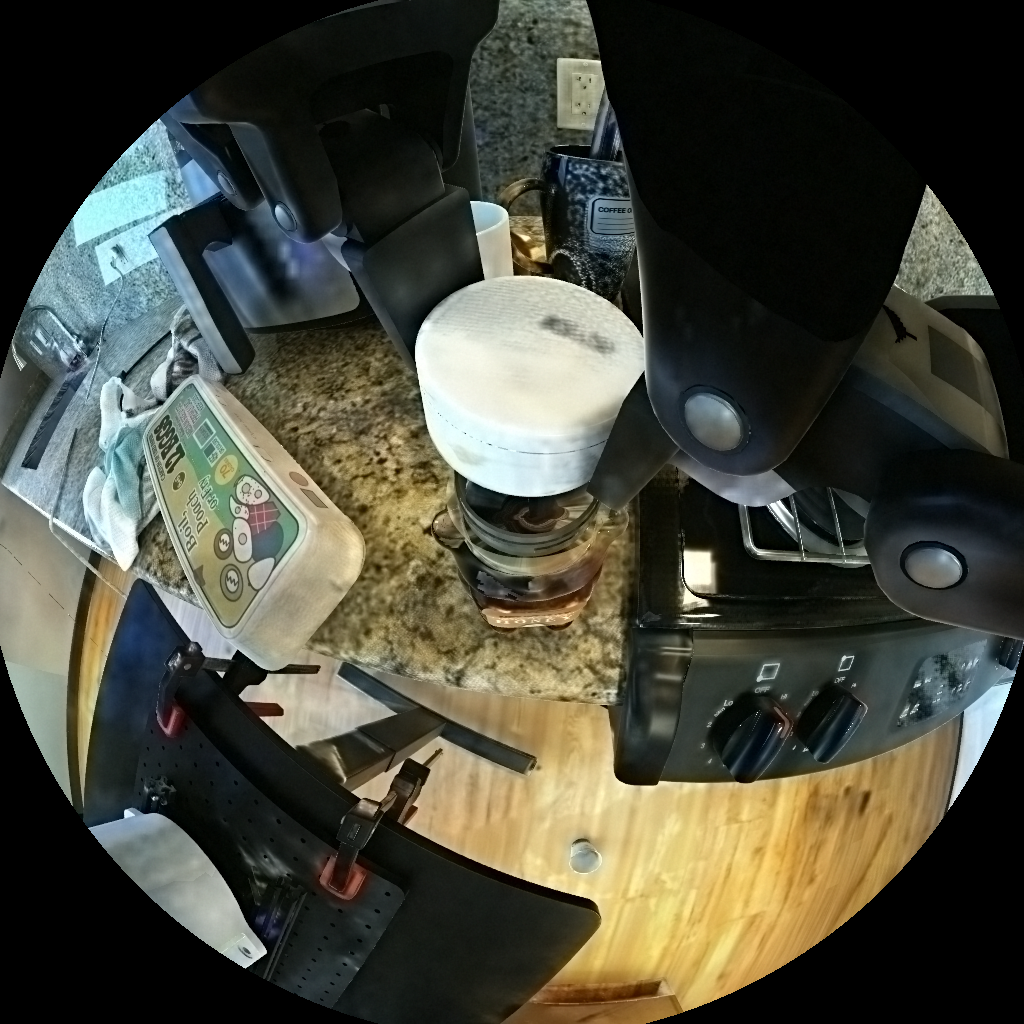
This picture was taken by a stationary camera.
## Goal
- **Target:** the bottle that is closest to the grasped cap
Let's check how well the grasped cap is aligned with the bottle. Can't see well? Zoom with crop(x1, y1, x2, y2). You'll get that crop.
crop(370, 240, 700, 570)
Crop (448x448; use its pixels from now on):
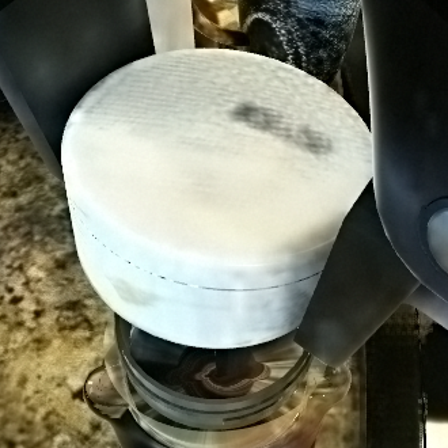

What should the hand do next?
Tilt the grasped cap's tail end 6° to the left and 3° away from the viewer, pivoting on its leading end. Move the grasped cap 8 mm toward the viewer. Then guide it straight on.
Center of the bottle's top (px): (216, 307)
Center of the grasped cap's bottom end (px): (212, 224)
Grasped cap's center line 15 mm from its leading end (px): (223, 154)
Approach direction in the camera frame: [0.05, 0.40, 0.91]
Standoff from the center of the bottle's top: 11 mm
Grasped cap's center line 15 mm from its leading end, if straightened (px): (210, 149)
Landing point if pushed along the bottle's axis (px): (213, 266)
